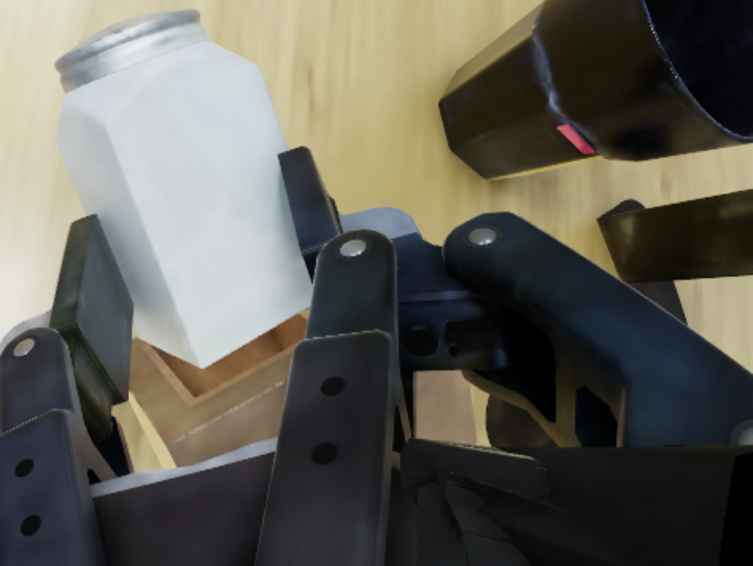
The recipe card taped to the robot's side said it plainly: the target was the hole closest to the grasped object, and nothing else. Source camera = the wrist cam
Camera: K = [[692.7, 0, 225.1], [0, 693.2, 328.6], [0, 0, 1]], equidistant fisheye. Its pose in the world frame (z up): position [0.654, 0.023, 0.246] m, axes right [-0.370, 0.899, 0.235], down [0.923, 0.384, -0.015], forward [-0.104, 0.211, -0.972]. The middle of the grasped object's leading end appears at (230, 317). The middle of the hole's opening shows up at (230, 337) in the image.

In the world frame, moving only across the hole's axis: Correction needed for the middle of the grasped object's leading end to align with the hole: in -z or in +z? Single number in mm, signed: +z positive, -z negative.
-21.6

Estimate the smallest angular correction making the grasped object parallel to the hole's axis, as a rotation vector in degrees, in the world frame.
[-4, 5, 2]

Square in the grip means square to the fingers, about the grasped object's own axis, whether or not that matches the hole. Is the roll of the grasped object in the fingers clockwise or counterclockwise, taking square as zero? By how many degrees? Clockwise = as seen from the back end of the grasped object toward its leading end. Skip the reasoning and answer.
counterclockwise, 34 deg

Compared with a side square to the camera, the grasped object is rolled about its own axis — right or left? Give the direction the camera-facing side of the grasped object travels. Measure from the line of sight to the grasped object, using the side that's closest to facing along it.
right

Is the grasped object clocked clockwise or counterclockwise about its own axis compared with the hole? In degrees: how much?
counterclockwise, 9 deg

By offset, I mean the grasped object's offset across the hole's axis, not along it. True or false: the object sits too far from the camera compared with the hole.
False

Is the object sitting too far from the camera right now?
No

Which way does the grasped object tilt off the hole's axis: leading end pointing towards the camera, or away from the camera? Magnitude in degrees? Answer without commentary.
towards, 7 deg

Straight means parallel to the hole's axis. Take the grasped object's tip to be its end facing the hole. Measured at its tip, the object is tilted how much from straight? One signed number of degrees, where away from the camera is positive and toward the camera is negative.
-7°

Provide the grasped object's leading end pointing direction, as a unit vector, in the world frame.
[0.65, 0.71, -0.29]

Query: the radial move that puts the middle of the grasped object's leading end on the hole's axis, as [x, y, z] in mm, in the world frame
[-9.3, -4.3, -21.6]

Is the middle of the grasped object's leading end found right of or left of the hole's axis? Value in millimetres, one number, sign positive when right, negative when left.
1.8

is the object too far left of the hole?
no

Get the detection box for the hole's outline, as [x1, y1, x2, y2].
[150, 288, 321, 398]

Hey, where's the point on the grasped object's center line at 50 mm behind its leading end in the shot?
(151, 103)

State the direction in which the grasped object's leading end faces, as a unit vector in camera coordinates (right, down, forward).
[0.33, 0.87, 0.36]

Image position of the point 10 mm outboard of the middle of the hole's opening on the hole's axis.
(218, 306)

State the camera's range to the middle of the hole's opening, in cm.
18.4 cm

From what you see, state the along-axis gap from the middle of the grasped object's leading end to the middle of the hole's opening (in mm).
18.1 mm

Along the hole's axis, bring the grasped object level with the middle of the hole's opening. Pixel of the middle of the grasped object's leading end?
(254, 380)
